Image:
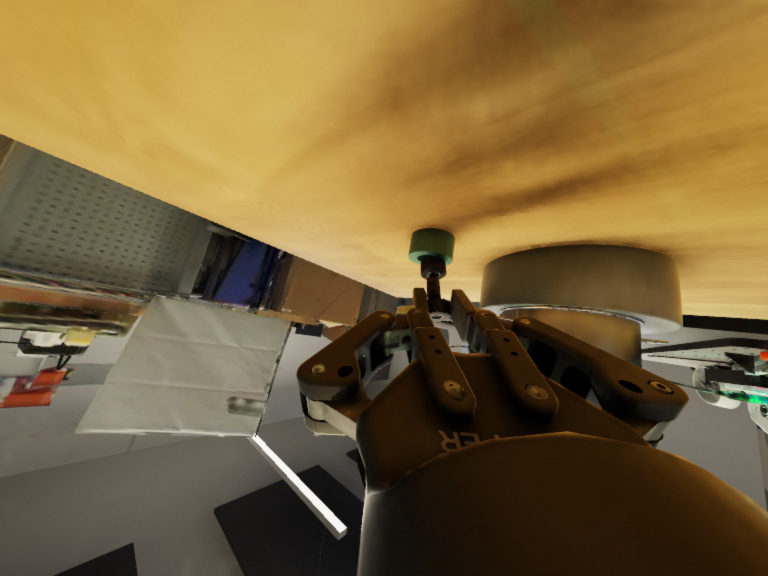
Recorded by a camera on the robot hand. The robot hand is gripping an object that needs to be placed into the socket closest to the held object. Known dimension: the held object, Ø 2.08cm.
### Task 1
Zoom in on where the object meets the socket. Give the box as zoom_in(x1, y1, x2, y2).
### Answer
zoom_in(380, 220, 500, 340)
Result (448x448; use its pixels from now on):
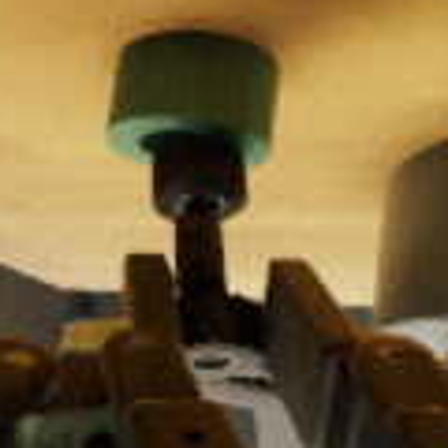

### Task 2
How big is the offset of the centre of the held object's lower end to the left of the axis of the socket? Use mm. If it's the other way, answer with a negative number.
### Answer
-3.0

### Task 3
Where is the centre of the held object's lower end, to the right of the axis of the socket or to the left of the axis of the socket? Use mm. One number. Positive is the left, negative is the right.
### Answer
-3.0

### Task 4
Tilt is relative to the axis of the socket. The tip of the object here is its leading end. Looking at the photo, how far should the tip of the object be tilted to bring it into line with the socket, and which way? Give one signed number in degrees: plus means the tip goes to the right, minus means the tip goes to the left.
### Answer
10°

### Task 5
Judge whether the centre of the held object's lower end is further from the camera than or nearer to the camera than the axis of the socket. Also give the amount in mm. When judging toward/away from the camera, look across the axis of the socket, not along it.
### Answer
Can't tell exactly from this view: probably between 6.0 mm nearer and 6.0 mm further. A closer look or another angle would help.

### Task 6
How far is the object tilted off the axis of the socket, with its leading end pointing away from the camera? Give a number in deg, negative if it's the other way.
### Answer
16
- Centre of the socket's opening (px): [185, 148]
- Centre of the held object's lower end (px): [197, 161]
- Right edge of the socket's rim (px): [233, 154]
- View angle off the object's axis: 55°
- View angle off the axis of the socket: 70°
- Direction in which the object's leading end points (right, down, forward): [0.05, -0.88, 0.48]
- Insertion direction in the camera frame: [0.18, -0.97, 0.19]
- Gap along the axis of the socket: 3.6 mm
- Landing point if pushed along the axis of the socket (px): [199, 146]
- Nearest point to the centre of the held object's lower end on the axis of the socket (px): [183, 163]
